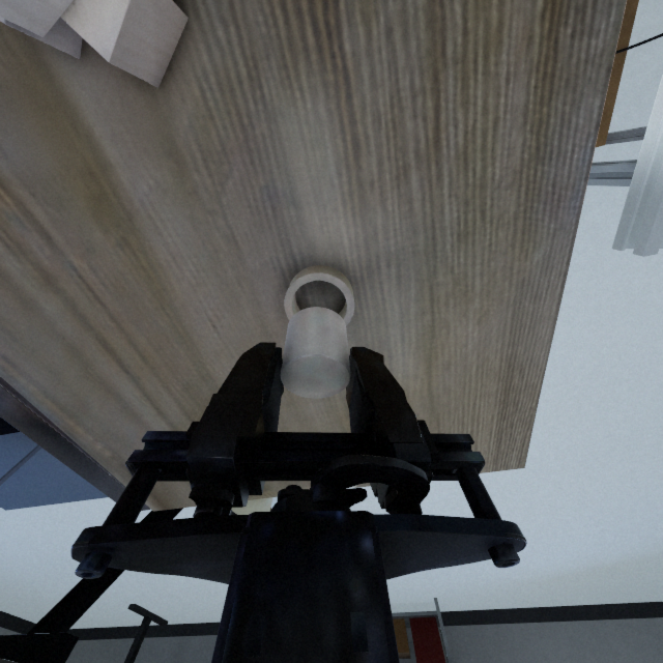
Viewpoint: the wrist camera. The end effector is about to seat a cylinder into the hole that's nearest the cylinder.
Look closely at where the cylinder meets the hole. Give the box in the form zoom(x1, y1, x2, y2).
zoom(220, 250, 410, 440)
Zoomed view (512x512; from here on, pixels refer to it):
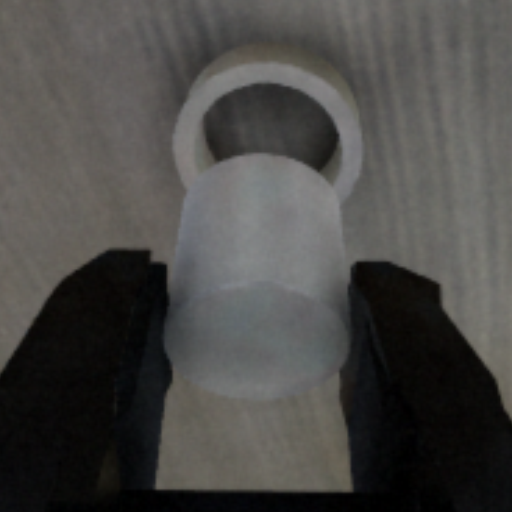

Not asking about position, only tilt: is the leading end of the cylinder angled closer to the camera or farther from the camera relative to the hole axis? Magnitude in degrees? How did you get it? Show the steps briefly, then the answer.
If it were straight, the cylinder would be seen about 30° from end-on
It's seen about 42° from end-on
Its tail end leans 42 - 30 = 12° farther from the camera, so its leading end points closer to the camera
Final answer: Closer, 12°

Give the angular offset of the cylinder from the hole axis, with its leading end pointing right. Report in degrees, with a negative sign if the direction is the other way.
-4

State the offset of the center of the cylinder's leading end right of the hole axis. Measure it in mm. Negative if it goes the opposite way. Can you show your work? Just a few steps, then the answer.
Leading end at (261, 216), hole at (267, 155)
Gap along the axis ≈ 25.3 mm
Pushed straight in, it lands at (269, 157)
Its miss has a component of 2.1 px right
Scale that way ≈ 4.65 px/mm
Offset = 2.1 / 4.65 = 0.5 mm
Final answer: 0.5
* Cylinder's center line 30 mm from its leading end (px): (258, 347)
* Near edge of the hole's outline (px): (277, 84)
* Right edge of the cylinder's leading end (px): (339, 223)
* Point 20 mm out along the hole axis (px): (261, 199)
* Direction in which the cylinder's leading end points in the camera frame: [-0.02, -0.67, 0.74]
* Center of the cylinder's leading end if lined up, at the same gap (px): (259, 213)
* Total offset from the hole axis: 0.6 mm
